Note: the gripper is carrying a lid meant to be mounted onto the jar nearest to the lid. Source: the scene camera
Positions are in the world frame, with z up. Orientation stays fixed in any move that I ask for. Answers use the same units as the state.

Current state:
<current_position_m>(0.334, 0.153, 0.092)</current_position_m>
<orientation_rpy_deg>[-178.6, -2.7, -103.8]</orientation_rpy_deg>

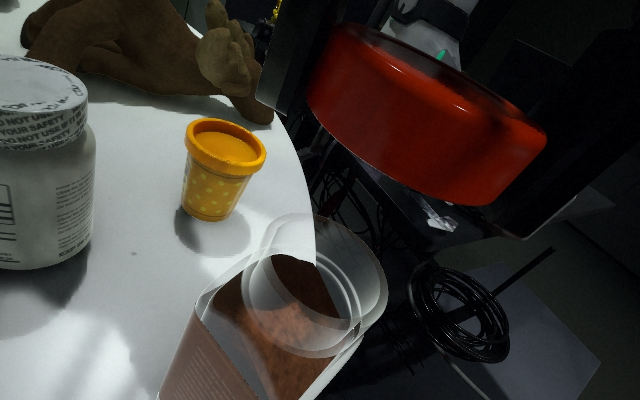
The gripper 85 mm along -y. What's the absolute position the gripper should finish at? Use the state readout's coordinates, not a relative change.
(0.334, 0.068, 0.092)
